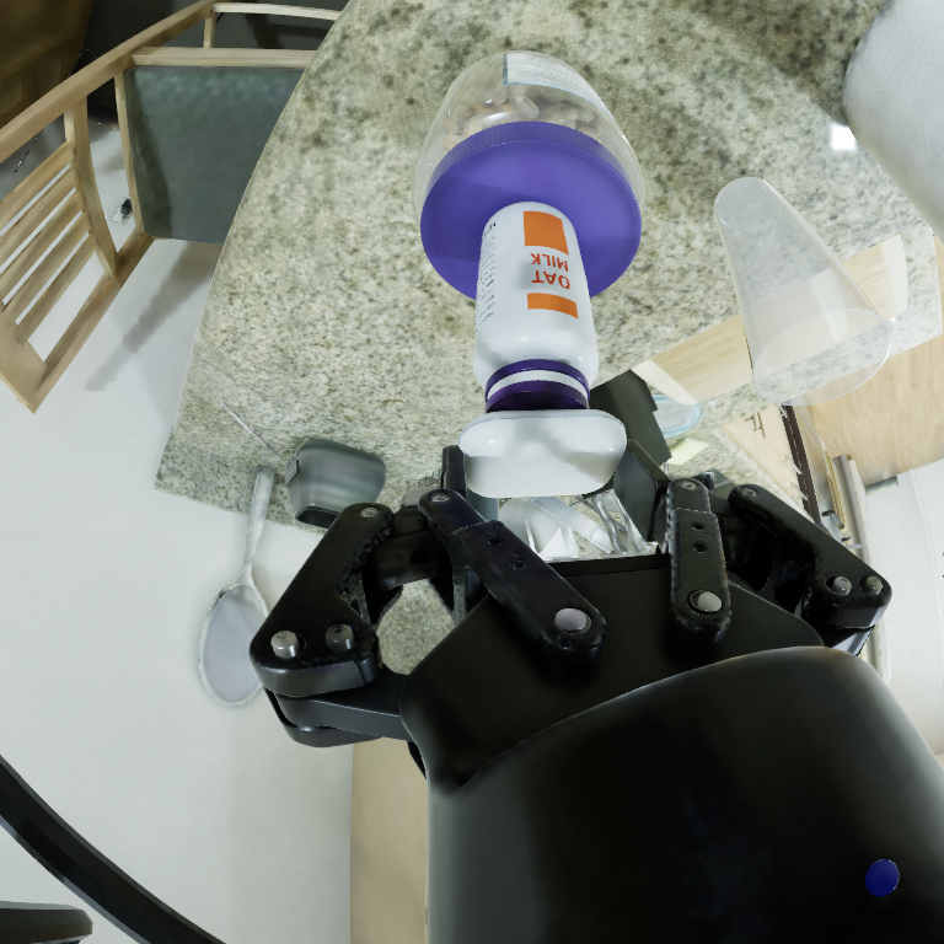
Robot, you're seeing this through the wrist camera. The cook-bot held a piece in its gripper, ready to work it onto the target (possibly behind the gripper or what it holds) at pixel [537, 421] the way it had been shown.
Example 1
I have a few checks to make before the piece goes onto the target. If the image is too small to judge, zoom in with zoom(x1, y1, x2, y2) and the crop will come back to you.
zoom(440, 330, 670, 560)
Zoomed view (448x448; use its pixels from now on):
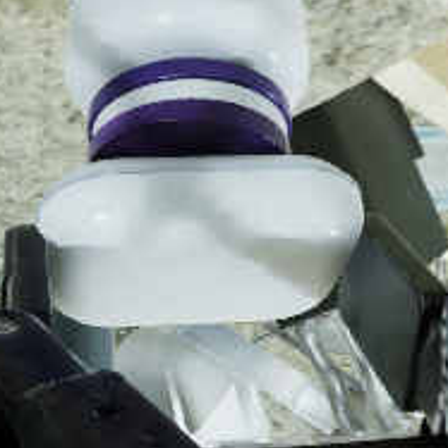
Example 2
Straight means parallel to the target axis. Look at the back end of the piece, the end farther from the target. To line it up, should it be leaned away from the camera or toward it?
Away
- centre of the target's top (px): (189, 177)
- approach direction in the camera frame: [0.04, -0.91, 0.41]
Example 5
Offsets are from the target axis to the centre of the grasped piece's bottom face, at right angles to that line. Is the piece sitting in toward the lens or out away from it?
out
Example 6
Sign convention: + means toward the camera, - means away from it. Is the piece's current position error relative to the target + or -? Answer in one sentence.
The error is -.
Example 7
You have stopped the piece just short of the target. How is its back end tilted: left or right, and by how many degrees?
Right, 5°
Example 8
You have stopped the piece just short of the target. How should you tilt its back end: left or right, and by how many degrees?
Left, 5°
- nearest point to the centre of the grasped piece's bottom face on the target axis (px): (189, 191)
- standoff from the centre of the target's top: 0.30 cm
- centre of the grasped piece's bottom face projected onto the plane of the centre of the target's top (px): (191, 190)
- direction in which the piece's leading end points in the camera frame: [-0.04, -0.88, 0.48]
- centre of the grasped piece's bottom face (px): (192, 204)
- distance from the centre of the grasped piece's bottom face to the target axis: 0.51 cm
